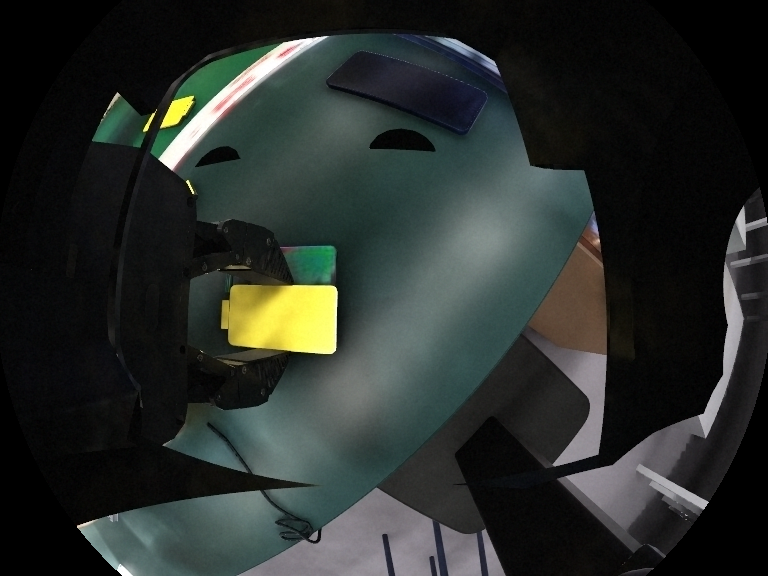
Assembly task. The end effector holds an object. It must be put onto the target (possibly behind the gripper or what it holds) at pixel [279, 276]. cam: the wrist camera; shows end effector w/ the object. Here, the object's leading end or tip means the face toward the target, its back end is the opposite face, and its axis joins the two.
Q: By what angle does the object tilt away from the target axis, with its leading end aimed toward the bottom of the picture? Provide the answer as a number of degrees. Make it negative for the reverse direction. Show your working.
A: Leading end at (278, 317)
10 mm back along its center line: (272, 317)
If it were straight, that would be at (272, 317)
The difference has a component of 0.3 px toward the top of the picture
At about 1.33 px/mm, that's 0.3 / 1.33 = 0.2 mm
Its back end leans asin(0.2 / 10) = 1° that way, so its leading end points toward the bottom of the picture
So: 1
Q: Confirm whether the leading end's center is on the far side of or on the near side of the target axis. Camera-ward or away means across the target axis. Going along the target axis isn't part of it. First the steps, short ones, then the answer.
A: Leading end at (278, 317), target at (279, 276)
Gap along the axis ≈ 5.8 mm
Pushed straight on, it lands at (281, 317)
Its miss has a component of 7.9 px to the near side
Scale that way ≈ 1.1 px/mm
Offset = 7.9 / 1.1 = 7.2 mm
So: near side
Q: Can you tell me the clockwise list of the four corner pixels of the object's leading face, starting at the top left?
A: (231, 284), (337, 285), (336, 354), (228, 344)
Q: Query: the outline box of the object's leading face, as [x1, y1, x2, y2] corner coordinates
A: [228, 284, 337, 354]
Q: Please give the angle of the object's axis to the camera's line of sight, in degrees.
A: 25
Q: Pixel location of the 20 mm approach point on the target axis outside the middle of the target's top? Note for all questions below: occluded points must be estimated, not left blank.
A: (268, 273)
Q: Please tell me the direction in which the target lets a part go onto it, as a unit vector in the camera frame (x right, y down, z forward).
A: [0.04, 0.10, 0.99]
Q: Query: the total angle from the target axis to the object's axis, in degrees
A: 2
